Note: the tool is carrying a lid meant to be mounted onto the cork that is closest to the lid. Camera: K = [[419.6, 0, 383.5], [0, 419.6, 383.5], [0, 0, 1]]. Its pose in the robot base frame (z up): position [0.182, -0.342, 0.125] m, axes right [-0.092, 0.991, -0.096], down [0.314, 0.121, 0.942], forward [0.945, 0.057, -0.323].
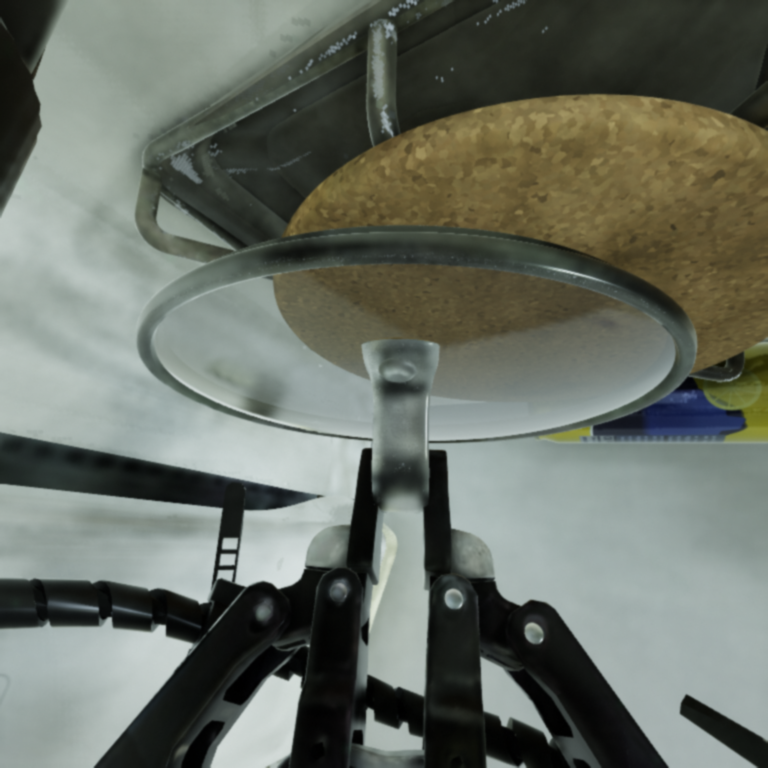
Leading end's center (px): (405, 373)
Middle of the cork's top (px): (505, 335)
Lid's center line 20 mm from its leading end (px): (404, 427)
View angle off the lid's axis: 70 degrees
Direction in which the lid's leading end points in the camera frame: [0.04, -0.95, 0.32]
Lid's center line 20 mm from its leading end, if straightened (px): (401, 427)
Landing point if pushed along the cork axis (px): (410, 317)

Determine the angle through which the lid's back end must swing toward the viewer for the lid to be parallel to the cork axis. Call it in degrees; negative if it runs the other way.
1

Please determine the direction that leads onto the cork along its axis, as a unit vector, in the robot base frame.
[0.00, 0.00, -1.00]

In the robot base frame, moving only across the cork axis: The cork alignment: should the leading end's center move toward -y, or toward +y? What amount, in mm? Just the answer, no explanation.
38.7 mm +y

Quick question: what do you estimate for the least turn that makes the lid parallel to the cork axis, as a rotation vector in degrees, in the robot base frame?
[3, 0, 0]

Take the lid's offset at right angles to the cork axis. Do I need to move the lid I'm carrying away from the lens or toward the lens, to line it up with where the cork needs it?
I need to move it away from the lens.

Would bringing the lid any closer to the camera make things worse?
Yes

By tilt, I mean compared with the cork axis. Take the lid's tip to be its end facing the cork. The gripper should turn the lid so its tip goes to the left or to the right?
So the tip goes to the right.

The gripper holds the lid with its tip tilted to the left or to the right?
The tip is tilted to the left.
